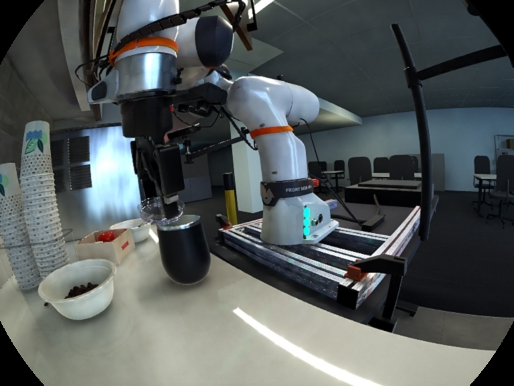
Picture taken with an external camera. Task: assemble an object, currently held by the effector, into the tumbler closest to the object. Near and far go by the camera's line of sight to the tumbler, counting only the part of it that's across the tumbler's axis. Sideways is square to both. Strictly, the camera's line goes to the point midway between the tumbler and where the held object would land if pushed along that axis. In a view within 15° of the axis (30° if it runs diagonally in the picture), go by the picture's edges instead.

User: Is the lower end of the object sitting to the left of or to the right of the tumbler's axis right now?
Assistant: Left
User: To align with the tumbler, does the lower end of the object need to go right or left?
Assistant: Right
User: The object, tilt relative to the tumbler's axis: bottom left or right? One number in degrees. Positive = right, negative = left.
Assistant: -6
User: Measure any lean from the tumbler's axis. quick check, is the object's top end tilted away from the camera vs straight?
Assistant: no
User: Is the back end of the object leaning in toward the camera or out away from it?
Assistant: toward
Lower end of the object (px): [161, 215]
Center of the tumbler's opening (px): [178, 220]
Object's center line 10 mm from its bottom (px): [161, 209]
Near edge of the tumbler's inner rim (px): [180, 225]
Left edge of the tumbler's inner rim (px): [157, 223]
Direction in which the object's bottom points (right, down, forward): [-0.13, 0.95, 0.30]
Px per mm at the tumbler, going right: 0.6
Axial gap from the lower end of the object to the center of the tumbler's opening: 15 mm
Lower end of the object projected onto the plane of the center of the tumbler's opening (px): [163, 223]
